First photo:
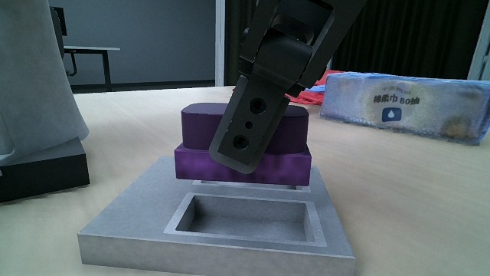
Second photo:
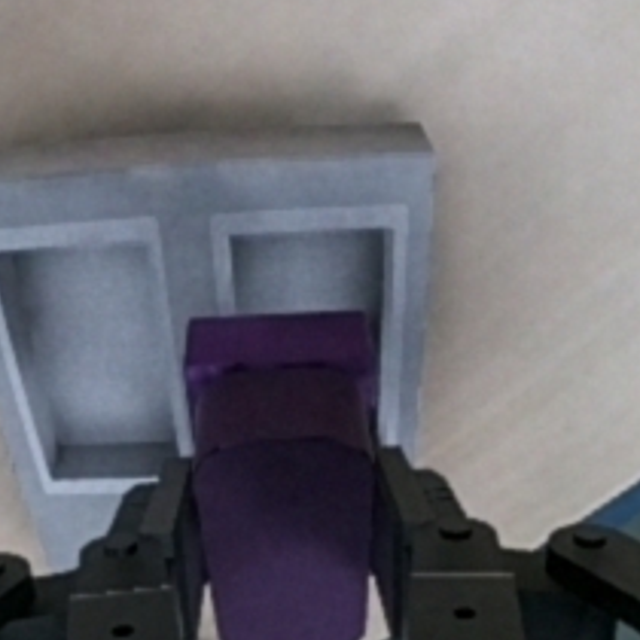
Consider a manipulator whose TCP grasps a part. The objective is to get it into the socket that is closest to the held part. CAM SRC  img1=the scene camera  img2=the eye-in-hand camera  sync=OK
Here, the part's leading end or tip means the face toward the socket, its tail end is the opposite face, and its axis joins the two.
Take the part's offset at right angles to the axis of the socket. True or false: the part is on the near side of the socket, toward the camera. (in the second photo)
False
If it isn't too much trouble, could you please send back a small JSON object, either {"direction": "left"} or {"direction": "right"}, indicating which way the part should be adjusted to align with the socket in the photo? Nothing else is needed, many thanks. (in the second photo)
{"direction": "right"}
